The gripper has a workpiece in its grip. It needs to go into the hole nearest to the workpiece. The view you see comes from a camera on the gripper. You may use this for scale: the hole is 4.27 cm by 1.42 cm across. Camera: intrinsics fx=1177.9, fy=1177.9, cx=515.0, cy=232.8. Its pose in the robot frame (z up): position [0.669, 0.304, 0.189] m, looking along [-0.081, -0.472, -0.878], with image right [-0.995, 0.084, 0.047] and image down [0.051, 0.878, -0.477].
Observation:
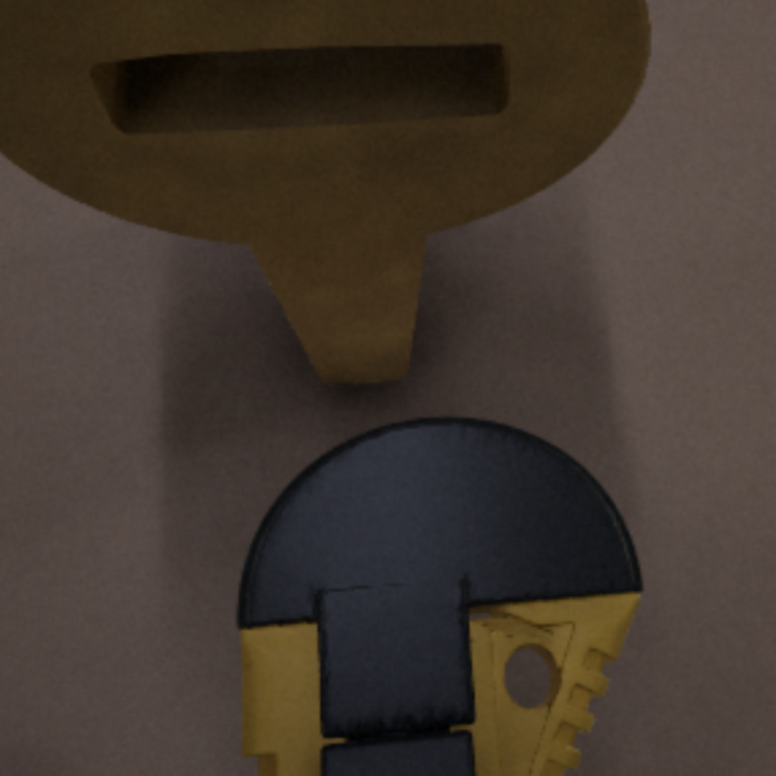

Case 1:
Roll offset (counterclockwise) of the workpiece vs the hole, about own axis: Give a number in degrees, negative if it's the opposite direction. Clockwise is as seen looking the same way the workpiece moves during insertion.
-1
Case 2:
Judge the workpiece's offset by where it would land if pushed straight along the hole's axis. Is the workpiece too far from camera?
Yes
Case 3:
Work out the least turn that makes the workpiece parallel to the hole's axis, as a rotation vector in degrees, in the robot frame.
[6, 0, 0]
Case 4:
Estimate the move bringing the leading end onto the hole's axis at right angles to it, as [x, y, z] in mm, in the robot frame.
[10.7, 0.1, 15.7]
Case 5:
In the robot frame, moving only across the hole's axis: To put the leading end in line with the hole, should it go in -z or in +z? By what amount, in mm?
+z, 15.7 mm
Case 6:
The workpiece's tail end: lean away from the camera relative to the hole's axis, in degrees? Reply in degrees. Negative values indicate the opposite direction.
6
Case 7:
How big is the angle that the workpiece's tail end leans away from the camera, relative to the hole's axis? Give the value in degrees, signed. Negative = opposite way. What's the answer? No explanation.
6
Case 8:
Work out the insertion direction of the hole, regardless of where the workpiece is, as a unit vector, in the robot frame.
[0.01, -1.00, 0.00]
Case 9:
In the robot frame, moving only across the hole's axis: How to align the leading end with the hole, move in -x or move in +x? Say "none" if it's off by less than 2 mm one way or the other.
+x
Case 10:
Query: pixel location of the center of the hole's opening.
(308, 89)
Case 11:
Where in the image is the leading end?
(430, 424)
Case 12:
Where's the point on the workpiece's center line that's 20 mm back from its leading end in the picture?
(444, 624)
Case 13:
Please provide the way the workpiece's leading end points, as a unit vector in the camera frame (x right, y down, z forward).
[-0.09, -0.92, 0.37]
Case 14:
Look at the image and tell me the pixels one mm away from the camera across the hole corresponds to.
5.6
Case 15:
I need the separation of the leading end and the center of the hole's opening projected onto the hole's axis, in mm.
32.4 mm
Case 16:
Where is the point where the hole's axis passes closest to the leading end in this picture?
(311, 376)
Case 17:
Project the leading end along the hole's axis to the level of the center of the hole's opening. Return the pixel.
(414, 162)
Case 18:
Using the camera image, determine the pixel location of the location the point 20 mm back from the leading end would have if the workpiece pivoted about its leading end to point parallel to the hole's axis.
(442, 621)
